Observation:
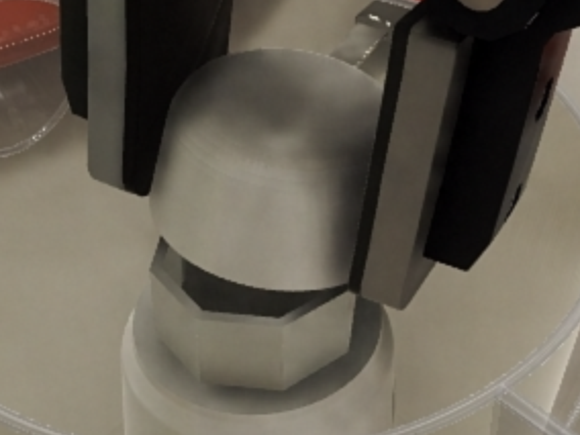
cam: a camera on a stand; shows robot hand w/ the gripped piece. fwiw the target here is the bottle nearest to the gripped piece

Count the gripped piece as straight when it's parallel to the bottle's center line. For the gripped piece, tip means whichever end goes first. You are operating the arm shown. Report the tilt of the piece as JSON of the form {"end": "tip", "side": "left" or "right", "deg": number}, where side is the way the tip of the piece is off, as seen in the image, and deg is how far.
{"end": "tip", "side": "left", "deg": 7}

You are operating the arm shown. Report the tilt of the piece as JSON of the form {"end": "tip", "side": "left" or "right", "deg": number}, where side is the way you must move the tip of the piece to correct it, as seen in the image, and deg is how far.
{"end": "tip", "side": "right", "deg": 7}

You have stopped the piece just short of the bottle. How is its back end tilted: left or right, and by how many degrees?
Right, 7°

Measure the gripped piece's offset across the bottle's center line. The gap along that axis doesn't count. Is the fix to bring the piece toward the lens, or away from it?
Toward the lens, 5.4 mm.

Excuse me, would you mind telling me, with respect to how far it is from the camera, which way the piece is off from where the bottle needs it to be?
Too far from the camera

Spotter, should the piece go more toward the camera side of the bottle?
Yes

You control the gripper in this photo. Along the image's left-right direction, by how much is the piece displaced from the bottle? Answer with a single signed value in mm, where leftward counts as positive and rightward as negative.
-2.9 mm

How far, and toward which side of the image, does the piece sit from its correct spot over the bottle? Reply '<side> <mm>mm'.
right 2.9mm

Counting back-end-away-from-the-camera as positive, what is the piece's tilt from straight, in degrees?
3 degrees
